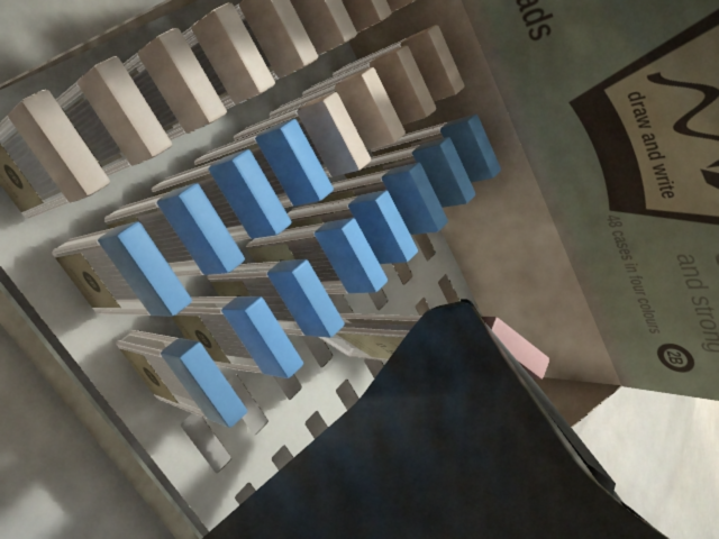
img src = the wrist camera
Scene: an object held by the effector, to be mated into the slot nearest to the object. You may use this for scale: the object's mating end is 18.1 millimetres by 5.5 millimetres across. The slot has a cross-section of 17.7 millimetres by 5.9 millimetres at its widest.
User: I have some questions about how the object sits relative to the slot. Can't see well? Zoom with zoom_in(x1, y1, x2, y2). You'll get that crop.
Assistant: zoom_in(240, 240, 440, 440)
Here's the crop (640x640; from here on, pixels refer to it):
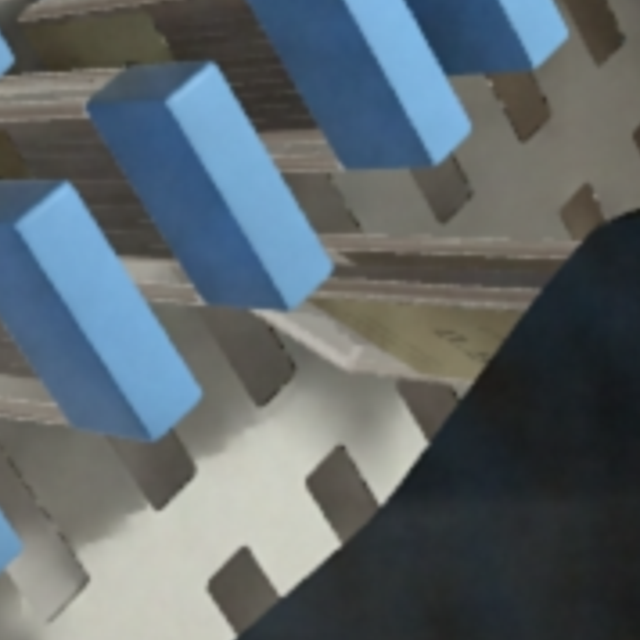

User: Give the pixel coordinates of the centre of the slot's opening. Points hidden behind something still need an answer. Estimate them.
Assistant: (234, 317)

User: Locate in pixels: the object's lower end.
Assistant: (288, 303)

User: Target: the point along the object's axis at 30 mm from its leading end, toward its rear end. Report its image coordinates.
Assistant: (483, 317)

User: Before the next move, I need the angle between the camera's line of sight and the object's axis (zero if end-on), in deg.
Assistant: 31 degrees

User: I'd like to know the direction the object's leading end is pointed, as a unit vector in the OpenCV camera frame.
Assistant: [-0.56, 0.05, 0.83]

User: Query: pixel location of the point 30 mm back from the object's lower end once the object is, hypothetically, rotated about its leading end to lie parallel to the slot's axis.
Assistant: (514, 318)

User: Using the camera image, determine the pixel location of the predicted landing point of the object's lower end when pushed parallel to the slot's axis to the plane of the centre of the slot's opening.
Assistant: (271, 302)

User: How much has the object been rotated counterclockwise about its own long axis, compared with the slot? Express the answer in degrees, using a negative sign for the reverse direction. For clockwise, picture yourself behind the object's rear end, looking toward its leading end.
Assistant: 23

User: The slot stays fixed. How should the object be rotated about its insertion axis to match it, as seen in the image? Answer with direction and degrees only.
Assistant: clockwise 23 degrees

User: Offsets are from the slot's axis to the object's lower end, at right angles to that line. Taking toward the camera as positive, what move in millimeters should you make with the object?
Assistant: 4.2 mm

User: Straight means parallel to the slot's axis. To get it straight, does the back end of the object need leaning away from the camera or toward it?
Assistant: Away from the camera

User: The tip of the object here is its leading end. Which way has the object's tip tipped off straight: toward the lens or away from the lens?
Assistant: Away from the lens, by 6°.

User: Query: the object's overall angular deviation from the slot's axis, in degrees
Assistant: 6 degrees
